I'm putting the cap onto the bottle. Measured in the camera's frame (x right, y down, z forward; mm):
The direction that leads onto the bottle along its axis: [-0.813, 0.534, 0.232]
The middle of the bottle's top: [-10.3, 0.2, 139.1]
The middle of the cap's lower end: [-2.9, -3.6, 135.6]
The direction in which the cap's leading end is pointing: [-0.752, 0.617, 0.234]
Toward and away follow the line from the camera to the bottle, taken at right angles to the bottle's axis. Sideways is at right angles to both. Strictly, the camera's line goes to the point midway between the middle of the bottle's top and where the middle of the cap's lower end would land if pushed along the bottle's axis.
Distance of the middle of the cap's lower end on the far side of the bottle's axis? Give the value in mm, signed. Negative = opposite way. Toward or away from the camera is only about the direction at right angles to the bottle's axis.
-1
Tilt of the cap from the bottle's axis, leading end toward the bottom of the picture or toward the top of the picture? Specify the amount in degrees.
5.9° down
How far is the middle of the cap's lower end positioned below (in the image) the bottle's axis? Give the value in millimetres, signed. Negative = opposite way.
+1
